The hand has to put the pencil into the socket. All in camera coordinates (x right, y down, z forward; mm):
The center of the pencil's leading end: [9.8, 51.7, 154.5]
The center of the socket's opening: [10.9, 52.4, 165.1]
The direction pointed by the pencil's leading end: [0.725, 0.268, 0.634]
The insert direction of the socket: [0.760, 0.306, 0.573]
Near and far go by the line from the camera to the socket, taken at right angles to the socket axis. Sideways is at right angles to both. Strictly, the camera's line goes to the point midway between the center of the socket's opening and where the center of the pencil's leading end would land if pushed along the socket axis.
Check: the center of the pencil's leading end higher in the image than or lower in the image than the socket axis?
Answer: lower
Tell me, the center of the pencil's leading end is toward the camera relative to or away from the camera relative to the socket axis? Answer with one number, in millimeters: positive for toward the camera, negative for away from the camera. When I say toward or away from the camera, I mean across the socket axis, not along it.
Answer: 7.5
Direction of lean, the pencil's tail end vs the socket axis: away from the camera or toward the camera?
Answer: toward
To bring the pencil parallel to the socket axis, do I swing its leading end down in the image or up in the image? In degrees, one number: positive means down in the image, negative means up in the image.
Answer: 3
